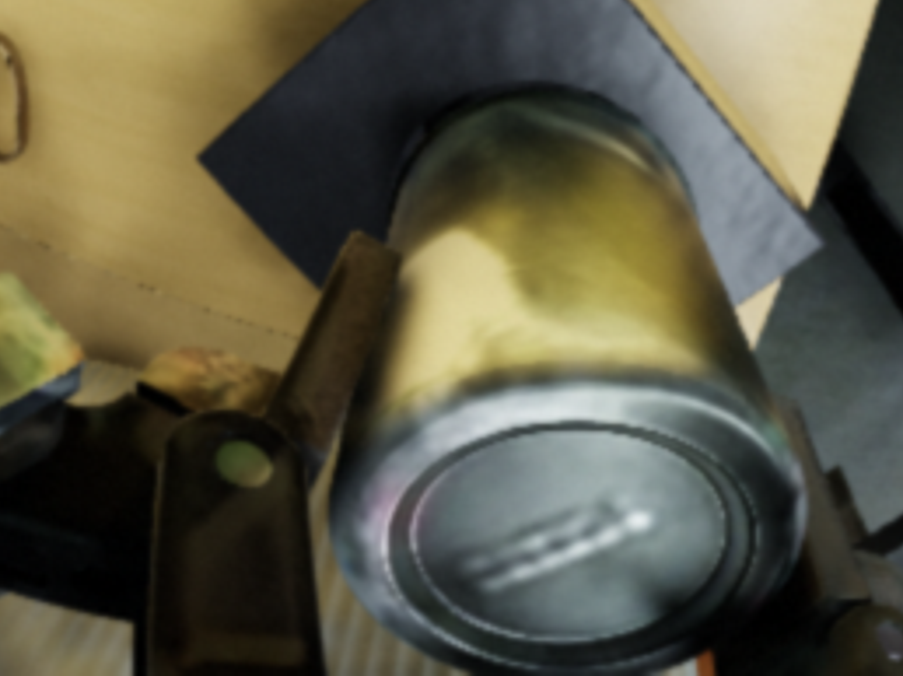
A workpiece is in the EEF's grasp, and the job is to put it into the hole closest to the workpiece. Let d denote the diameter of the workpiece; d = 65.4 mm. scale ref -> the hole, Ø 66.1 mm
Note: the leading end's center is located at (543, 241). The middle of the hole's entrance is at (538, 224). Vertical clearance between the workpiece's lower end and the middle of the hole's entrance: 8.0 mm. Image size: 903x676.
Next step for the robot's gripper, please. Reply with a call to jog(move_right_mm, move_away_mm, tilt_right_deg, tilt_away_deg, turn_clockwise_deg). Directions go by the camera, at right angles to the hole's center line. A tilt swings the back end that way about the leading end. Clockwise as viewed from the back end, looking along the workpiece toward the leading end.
jog(-1.4, 0.4, -4, 9, 0)
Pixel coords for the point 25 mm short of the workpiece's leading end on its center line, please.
(548, 292)
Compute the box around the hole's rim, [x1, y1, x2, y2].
[390, 81, 689, 344]
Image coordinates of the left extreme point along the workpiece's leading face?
(385, 224)
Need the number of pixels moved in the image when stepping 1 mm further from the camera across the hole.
4.0
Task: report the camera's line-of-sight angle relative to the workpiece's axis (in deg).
21
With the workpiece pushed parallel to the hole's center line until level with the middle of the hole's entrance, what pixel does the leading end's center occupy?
(545, 223)
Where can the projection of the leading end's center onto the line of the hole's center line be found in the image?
(536, 242)
